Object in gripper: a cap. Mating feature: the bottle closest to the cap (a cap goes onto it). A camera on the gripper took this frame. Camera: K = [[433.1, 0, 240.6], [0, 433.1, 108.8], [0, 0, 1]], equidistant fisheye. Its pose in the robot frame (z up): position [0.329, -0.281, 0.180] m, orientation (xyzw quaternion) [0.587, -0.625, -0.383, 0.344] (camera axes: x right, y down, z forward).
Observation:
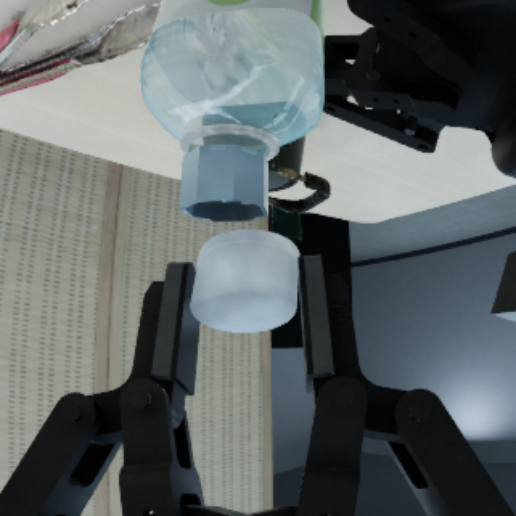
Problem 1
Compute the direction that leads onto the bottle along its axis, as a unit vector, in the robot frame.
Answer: [0.00, 0.00, -1.00]

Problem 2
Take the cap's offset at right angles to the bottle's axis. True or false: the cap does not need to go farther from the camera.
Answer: True

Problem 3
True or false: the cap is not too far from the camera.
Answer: False

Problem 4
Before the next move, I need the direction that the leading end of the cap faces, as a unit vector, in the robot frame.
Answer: [-0.40, 0.03, -0.91]

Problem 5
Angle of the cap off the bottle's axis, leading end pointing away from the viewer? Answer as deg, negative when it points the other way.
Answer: 24

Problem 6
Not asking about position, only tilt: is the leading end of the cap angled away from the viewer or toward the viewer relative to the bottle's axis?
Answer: Away

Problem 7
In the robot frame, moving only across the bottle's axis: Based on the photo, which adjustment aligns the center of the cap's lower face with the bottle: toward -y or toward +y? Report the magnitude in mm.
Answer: 7.0 mm +y

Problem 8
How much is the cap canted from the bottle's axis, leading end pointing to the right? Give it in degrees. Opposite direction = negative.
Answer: 0
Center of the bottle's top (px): (224, 212)
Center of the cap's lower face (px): (249, 257)
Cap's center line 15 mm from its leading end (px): (248, 299)
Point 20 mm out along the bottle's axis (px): (222, 277)
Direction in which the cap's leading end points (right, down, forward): [0.02, -0.62, 0.79]
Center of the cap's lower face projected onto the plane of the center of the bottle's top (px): (249, 220)
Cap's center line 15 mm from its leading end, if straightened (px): (248, 304)
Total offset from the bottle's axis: 13.3 mm
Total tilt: 24°
